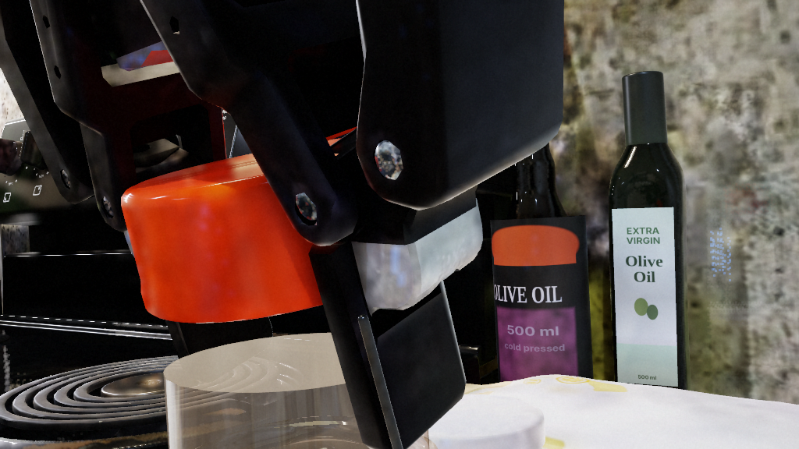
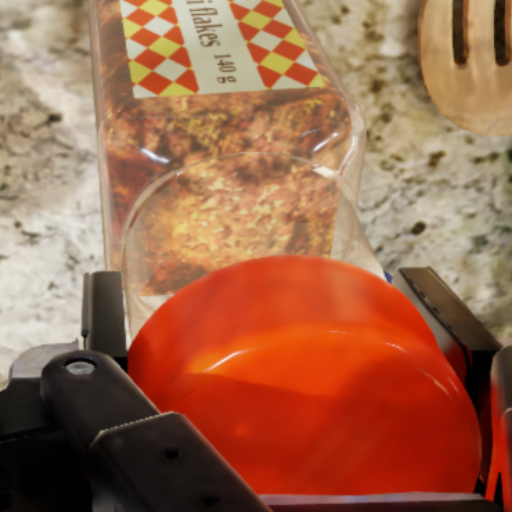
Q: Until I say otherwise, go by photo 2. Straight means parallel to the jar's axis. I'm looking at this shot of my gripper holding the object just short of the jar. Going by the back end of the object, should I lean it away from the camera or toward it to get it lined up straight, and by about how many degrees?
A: Away from the camera, 14°

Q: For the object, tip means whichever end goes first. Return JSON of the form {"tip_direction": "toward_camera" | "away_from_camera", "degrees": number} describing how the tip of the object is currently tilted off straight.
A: {"tip_direction": "away_from_camera", "degrees": 14}

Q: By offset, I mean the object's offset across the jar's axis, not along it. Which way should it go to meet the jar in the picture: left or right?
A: Right

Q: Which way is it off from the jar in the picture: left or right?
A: Left

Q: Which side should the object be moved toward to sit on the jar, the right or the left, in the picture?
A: right
